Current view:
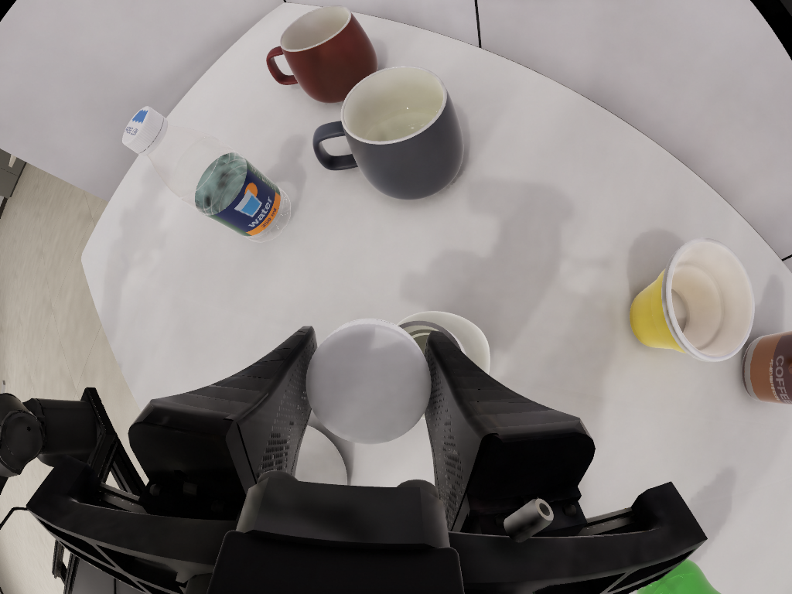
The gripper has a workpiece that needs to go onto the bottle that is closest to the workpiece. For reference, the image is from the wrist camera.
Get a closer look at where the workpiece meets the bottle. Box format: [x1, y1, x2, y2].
[200, 240, 500, 540]
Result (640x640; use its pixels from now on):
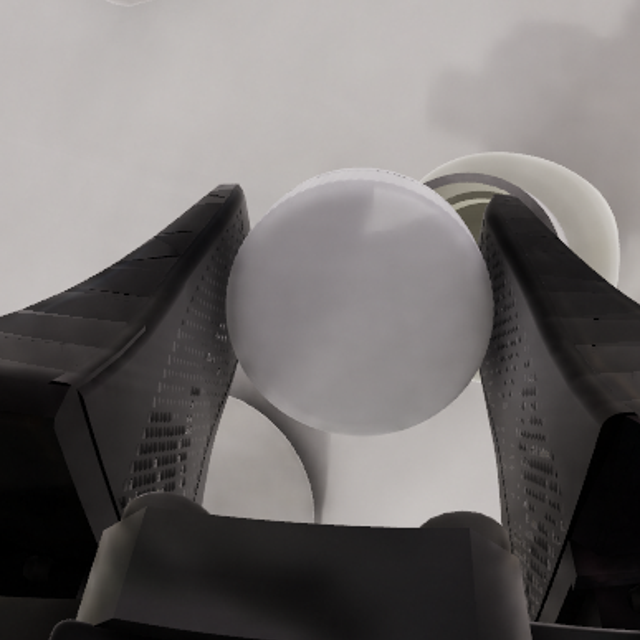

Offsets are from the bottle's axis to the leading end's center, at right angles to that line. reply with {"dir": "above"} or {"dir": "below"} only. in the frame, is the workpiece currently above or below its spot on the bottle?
{"dir": "below"}

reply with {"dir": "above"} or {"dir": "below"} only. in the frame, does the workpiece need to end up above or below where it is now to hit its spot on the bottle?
{"dir": "above"}

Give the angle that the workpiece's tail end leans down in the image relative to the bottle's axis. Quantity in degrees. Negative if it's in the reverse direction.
12

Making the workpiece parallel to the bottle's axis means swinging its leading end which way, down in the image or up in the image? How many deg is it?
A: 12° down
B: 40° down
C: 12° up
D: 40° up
A

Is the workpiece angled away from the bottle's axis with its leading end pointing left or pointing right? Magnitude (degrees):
17° left
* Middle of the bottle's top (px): [465, 270]
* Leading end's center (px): [362, 286]
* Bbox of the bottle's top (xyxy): [371, 172, 564, 367]
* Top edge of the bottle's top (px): [464, 171]
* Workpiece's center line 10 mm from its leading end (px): [360, 302]
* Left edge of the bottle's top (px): [370, 270]
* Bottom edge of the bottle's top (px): [465, 368]
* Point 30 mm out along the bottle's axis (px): [422, 272]
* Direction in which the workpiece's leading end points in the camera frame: [-0.05, -0.01, 1.00]
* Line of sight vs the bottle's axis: 11°
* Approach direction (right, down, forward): [0.25, 0.19, 0.95]

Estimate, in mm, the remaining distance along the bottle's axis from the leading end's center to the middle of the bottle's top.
Can't tell exactly when looking along the axis: roughly 0 to 11 mm. A look from the side would help.
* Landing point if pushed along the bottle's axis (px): [378, 285]
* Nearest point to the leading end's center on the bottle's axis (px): [455, 270]
